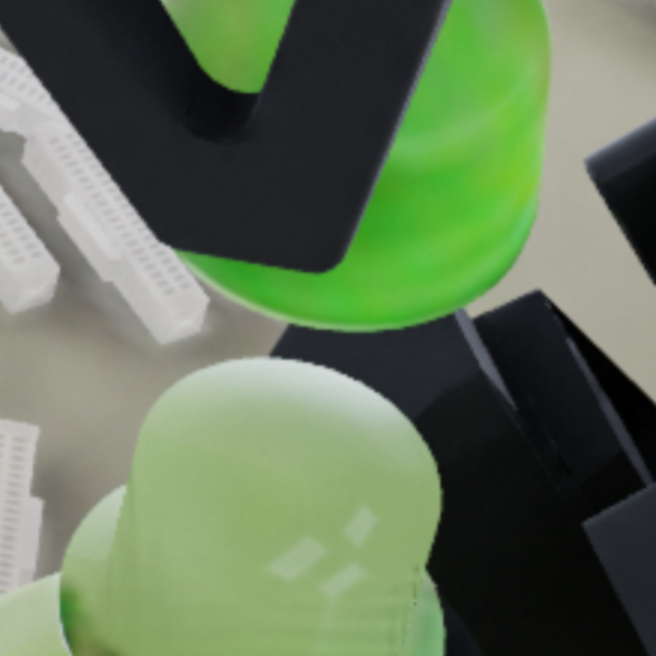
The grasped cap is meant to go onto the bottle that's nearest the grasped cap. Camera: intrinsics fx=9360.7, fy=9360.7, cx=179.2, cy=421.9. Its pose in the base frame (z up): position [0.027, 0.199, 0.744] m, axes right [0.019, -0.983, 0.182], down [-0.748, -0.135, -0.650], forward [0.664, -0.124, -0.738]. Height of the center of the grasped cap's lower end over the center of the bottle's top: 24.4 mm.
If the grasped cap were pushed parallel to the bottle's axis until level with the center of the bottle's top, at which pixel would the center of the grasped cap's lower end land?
(279, 402)

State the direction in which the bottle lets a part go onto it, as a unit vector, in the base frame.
[0.00, 0.00, -1.00]

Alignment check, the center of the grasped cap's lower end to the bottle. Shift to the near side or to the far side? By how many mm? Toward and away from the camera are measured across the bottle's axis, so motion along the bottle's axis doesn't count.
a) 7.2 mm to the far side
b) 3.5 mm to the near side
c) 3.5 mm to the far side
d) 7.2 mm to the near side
d

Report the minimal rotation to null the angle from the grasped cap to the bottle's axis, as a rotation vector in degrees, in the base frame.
[6, -2, 0]

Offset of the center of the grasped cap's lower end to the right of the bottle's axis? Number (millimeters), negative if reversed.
-2.4

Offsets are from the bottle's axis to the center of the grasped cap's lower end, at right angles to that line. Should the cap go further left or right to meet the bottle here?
right

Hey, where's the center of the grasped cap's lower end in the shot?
(339, 193)

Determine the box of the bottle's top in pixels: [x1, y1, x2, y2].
[138, 358, 440, 595]

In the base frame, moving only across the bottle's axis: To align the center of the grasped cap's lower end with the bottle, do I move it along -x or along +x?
-x

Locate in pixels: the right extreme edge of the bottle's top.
(440, 520)

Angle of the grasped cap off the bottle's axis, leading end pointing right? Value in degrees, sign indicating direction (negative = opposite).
6

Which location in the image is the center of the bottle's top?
(289, 475)

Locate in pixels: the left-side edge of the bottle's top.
(137, 431)

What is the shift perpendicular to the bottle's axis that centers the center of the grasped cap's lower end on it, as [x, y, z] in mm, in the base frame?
[-7.5, -0.9, 0.0]

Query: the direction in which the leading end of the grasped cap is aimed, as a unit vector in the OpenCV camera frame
[-0.08, 0.69, 0.72]

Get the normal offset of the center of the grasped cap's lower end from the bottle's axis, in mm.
7.6 mm
